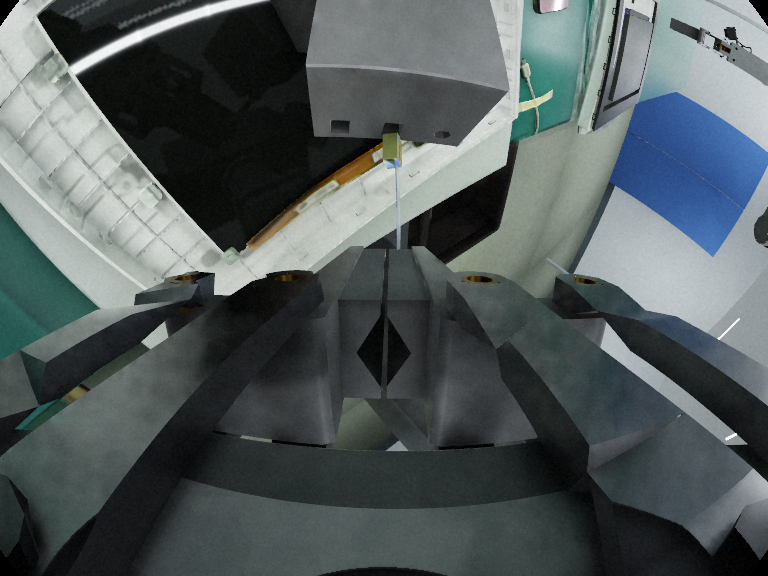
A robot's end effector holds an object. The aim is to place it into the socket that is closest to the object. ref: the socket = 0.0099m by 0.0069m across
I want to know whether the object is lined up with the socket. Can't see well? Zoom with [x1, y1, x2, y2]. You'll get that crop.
[340, 110, 450, 220]
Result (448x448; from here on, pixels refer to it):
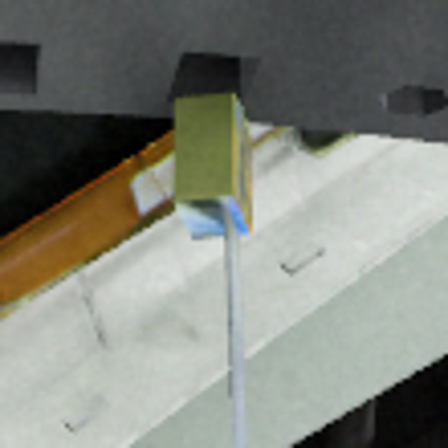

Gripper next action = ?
Tilt the object's tail end 5° farther from the camera, pivoting on its leading end. Turn it 22° clockwise, as seen from its tail end. Move the object 6 mm closer to the camera. Then slide it straight in.

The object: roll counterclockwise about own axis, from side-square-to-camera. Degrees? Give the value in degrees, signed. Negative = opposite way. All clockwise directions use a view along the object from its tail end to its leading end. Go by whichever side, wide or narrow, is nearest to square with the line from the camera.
12

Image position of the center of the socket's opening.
x=212, y=80

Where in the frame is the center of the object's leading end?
x=214, y=113

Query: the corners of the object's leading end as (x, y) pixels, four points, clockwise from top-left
x=174, y=93, x=234, y=87, x=252, y=133, x=195, y=138

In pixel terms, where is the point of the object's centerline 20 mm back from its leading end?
x=213, y=306

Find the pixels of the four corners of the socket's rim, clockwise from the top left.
x=182, y=51, x=262, y=58, x=240, y=106, x=166, y=101

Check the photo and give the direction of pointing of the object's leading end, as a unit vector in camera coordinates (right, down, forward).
[0.01, -1.00, 0.08]

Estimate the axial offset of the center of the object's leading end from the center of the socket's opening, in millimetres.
1

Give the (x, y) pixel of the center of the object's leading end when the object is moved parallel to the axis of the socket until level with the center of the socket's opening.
x=214, y=108

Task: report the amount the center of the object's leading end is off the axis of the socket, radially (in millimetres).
6
